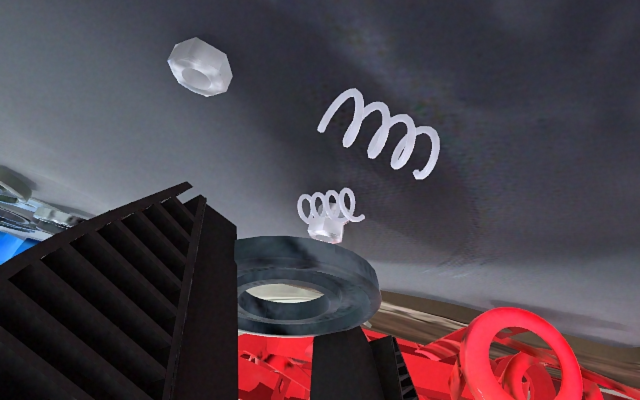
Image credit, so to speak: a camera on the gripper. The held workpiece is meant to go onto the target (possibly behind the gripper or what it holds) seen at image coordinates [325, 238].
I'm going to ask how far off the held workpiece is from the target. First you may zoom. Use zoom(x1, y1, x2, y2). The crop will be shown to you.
zoom(160, 110, 440, 390)
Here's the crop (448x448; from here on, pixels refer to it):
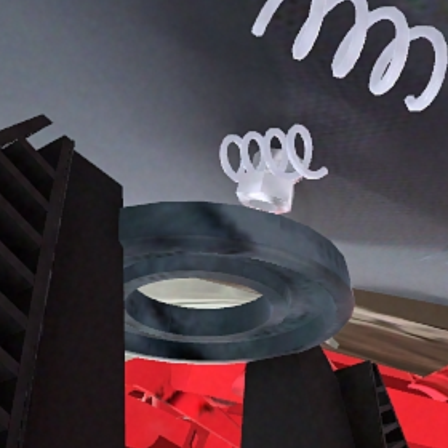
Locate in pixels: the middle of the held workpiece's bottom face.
[201, 280]
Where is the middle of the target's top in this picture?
[264, 205]
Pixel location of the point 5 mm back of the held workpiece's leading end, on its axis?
[199, 310]
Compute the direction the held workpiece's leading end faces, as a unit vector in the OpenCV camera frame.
[0.01, -0.78, 0.62]
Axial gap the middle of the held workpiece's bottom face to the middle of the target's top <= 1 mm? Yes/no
No
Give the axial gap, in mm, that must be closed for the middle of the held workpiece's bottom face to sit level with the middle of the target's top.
15 mm
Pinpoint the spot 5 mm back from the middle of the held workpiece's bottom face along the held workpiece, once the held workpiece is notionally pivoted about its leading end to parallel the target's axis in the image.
[193, 311]
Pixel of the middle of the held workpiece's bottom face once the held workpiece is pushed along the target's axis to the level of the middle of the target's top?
[223, 195]
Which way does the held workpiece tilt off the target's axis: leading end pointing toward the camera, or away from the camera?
Away
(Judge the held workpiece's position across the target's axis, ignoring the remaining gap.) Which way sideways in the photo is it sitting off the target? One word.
left
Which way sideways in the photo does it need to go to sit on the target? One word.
right
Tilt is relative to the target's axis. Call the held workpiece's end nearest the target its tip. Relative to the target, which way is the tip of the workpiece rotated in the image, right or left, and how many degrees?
Left, 10 degrees
